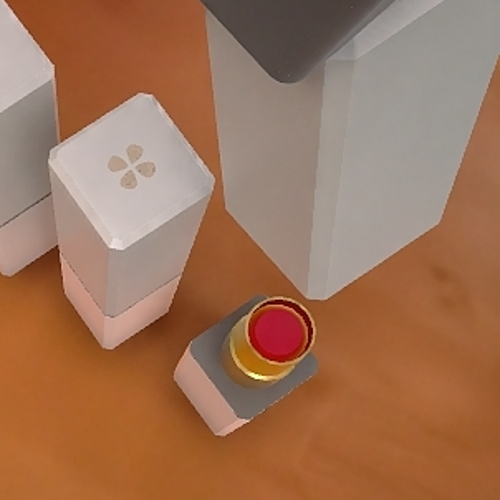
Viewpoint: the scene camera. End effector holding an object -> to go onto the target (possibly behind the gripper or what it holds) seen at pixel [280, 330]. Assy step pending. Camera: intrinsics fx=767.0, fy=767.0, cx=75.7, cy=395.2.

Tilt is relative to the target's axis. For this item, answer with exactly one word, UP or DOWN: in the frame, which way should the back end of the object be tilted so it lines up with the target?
DOWN
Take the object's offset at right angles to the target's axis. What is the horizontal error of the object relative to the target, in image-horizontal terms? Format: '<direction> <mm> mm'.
left 2.8 mm
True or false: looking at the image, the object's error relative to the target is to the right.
False
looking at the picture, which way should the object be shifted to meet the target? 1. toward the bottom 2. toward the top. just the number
1
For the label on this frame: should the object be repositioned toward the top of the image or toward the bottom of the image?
Bottom
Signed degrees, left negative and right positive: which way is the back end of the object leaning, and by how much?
-13°
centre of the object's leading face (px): (329, 208)
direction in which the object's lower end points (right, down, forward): [0.24, 0.34, 0.91]
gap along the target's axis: 40.3 mm
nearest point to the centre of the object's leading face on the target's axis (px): (352, 260)
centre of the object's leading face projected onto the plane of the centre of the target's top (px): (263, 292)
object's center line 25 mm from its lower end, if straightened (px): (403, 113)
